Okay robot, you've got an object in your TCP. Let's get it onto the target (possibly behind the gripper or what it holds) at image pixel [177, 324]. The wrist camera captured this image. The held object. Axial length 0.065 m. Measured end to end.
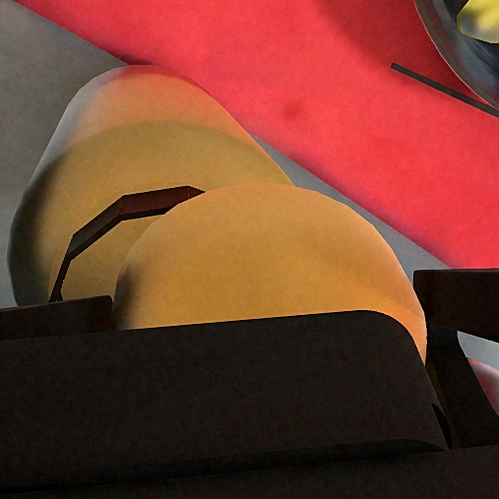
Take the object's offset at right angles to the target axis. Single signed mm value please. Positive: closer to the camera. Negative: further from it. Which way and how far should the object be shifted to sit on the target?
-4.1
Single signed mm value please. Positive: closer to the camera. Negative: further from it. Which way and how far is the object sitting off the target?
4.1
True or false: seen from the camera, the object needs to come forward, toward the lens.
False
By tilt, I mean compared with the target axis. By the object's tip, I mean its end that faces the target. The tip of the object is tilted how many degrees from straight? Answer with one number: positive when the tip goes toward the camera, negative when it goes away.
+8°
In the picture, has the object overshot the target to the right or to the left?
It has overshot to the right.
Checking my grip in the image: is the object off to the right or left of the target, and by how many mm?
Right, 18.7 mm
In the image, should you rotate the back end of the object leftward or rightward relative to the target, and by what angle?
Rightward, 5°
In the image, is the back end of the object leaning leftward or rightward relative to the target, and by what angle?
Leftward, 5°
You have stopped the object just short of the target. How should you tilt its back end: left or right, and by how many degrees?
Right, 5°
